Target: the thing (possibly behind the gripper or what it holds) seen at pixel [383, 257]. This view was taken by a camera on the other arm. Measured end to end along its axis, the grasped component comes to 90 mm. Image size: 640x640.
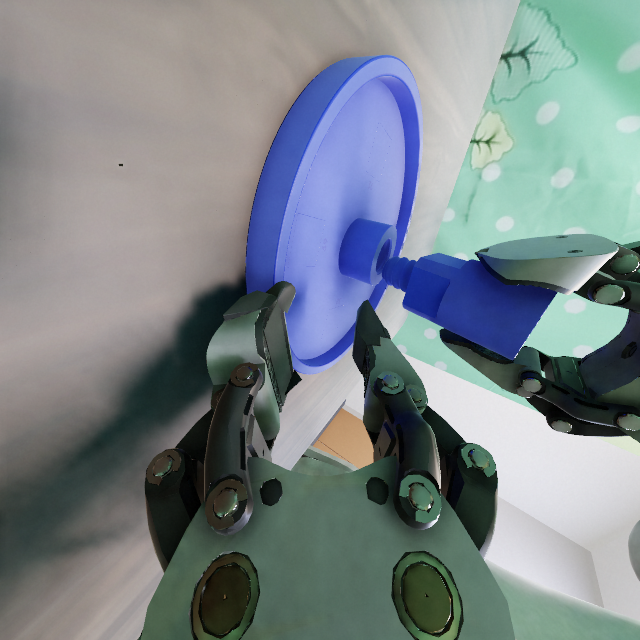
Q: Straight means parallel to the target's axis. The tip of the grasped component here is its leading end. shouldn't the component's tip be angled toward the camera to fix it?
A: yes
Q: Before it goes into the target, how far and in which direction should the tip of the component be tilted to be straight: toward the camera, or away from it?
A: 14° toward the camera
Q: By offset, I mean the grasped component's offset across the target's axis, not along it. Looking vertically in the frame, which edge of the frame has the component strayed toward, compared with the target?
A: The bottom edge
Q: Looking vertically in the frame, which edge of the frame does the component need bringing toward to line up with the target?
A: The top edge
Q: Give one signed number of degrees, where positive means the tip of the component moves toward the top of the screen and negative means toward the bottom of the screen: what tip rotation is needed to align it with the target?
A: -3
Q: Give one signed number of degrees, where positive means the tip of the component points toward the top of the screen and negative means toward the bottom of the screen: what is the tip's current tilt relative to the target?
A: 3
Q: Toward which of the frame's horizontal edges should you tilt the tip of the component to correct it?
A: Toward the bottom edge
